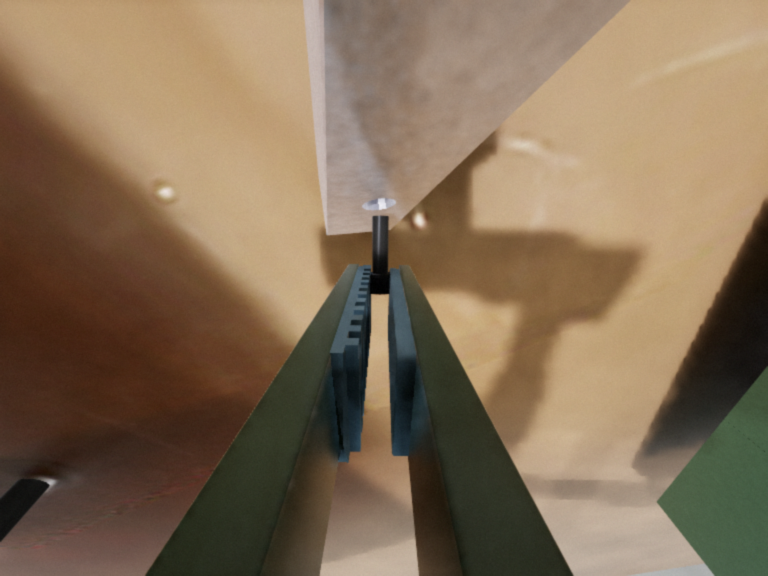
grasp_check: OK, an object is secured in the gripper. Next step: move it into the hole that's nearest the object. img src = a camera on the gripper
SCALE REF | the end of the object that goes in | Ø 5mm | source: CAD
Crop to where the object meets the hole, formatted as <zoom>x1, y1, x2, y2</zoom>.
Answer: <zoom>300, 170, 430, 300</zoom>
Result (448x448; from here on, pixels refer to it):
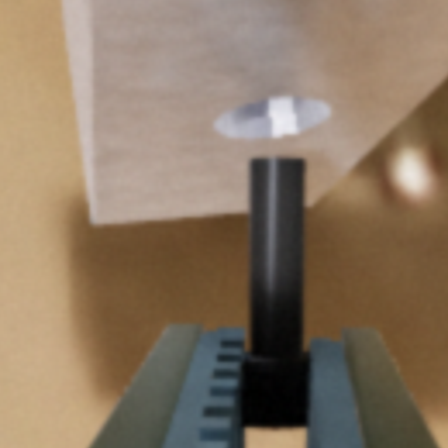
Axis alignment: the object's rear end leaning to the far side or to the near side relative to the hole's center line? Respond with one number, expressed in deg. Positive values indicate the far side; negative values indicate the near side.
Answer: 8
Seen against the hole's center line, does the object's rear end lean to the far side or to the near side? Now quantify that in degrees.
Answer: far side, 8 deg
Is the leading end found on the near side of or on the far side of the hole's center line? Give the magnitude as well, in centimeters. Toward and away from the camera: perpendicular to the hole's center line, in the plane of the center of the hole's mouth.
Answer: far side, 0.3 cm
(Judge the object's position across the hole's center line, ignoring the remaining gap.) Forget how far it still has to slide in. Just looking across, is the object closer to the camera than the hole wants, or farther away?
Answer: farther away
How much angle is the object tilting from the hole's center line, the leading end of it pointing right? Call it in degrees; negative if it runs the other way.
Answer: 8
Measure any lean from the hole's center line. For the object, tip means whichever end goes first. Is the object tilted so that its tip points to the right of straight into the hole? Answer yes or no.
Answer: yes
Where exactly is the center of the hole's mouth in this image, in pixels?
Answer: (272, 119)
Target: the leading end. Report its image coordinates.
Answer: (277, 160)
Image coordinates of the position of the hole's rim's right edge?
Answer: (331, 111)
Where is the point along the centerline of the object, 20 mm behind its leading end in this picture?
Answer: (276, 388)
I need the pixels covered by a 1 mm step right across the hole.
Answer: 11.9
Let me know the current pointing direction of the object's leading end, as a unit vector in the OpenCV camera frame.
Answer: [0.00, -0.99, -0.16]
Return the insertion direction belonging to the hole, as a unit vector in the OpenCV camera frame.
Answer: [-0.13, -0.99, -0.03]
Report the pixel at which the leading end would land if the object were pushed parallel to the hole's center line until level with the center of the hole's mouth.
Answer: (273, 128)
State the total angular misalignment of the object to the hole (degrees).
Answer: 11 deg
